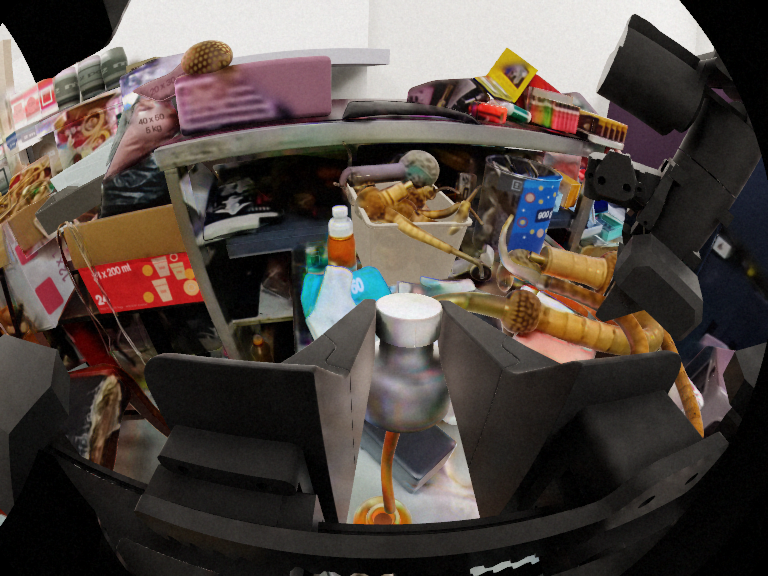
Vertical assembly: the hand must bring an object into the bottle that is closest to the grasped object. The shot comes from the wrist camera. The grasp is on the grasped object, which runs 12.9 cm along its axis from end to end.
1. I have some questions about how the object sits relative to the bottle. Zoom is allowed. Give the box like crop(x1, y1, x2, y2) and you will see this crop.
crop(340, 460, 440, 560)
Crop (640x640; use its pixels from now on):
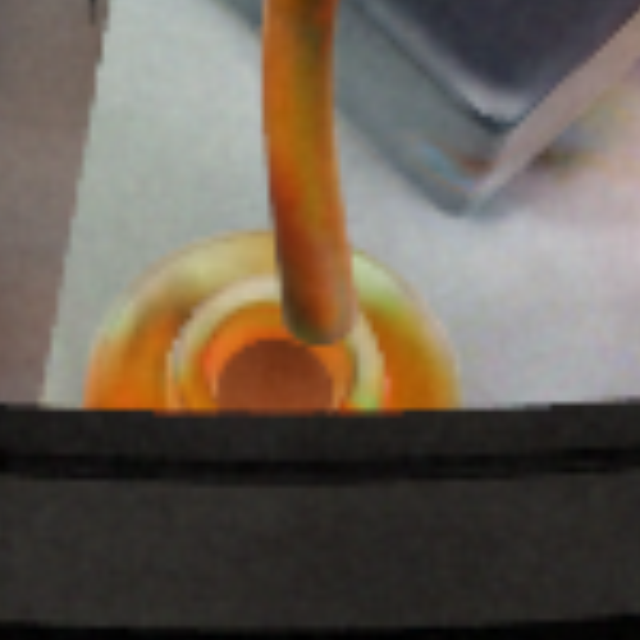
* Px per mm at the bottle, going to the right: 10.1
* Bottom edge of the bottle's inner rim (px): [279, 432]
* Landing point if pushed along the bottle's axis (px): [308, 367]
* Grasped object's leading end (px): [319, 319]
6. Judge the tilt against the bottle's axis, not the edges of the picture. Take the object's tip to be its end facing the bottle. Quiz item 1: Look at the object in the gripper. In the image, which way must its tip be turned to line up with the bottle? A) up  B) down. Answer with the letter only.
A
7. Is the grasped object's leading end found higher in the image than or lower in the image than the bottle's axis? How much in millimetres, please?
0.3 mm lower
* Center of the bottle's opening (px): [279, 364]
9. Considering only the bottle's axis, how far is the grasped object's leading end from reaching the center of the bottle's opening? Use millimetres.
Unclear from nearly end-on: about 11 to 34 mm. A look from the side would help.
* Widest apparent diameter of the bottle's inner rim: 148 px
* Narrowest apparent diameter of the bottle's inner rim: 131 px
